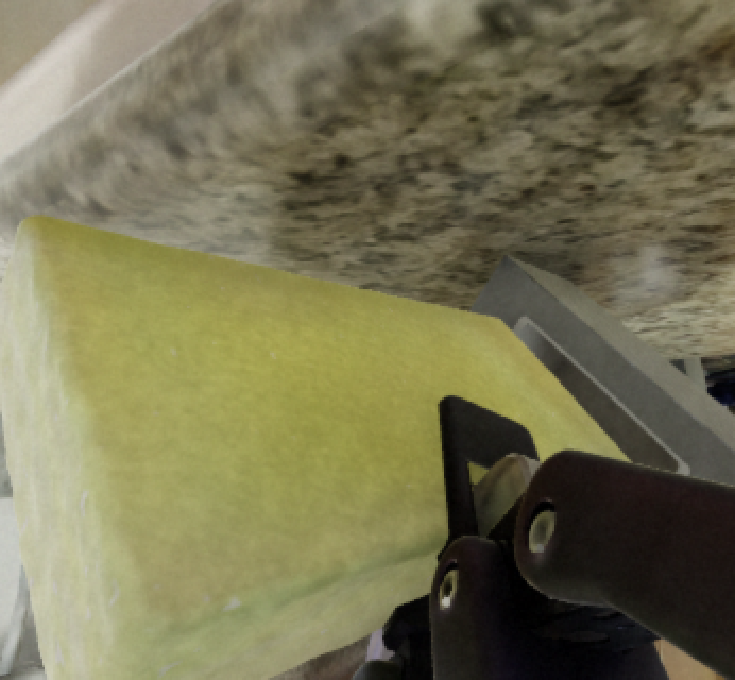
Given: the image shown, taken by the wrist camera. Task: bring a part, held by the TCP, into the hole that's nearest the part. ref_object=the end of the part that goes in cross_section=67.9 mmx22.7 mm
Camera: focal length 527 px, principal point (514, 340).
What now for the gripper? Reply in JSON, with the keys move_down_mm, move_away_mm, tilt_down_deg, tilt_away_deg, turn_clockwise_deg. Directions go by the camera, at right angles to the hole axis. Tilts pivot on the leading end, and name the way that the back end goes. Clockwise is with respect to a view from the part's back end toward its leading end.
{"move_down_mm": 0.1, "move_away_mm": 0.5, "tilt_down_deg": -1, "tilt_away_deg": 1, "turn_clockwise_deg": -4}
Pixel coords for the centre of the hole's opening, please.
(574, 415)
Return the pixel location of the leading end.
(545, 415)
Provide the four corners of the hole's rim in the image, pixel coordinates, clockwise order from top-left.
(528, 320), (683, 465), (628, 529), (489, 377)
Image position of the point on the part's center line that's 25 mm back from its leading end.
(495, 417)
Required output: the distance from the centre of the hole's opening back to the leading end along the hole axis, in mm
18.3 mm
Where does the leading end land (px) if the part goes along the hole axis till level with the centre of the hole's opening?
(575, 415)
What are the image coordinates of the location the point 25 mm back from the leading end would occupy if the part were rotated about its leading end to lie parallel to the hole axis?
(494, 416)
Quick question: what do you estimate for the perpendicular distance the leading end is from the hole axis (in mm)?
0.6 mm
